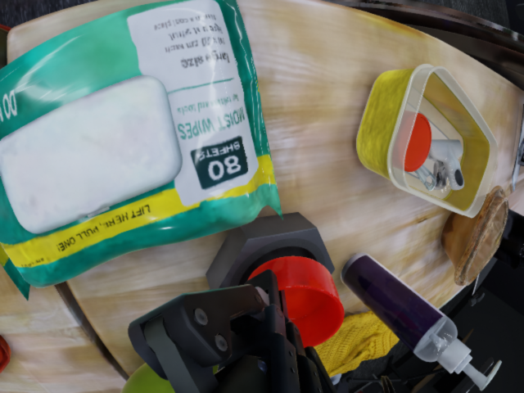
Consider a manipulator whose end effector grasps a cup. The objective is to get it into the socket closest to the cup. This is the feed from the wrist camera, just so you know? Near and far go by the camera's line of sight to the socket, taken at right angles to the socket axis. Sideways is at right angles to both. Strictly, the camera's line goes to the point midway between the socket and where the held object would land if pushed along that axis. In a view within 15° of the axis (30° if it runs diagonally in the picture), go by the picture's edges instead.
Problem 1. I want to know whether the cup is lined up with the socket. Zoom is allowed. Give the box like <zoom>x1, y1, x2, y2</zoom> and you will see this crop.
<zoom>190, 200, 340, 350</zoom>
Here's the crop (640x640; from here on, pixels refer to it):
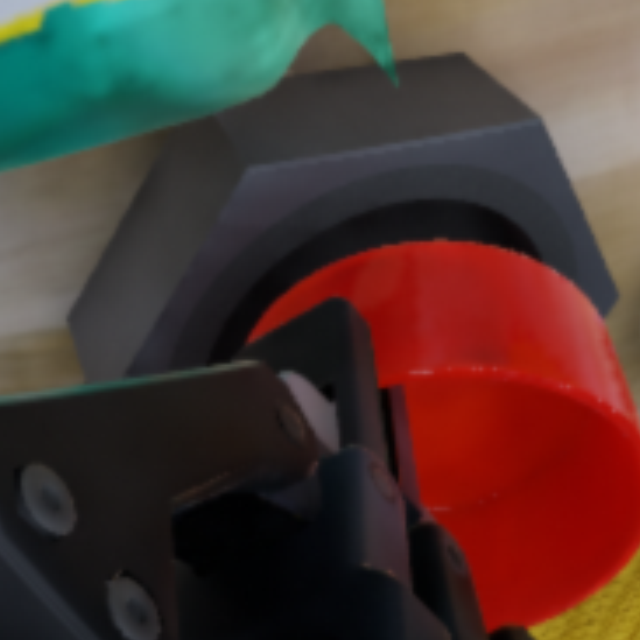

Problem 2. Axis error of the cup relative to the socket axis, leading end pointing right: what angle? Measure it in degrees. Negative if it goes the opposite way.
20

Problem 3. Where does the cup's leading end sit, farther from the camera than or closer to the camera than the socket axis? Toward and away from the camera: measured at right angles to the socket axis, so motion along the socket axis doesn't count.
closer

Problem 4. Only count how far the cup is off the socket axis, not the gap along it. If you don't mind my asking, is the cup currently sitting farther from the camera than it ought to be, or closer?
closer

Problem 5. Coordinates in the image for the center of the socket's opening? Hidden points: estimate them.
(385, 361)

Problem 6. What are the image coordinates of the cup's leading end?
(425, 387)

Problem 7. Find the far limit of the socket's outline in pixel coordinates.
(450, 452)

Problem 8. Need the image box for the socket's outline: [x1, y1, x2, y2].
[201, 199, 548, 496]

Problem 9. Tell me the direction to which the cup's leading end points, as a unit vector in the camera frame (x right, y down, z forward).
[0.02, -0.38, 0.93]

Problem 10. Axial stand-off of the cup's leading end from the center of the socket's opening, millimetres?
19 mm

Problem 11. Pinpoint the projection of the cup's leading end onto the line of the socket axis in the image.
(425, 419)

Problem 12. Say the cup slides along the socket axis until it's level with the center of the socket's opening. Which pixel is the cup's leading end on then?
(384, 329)
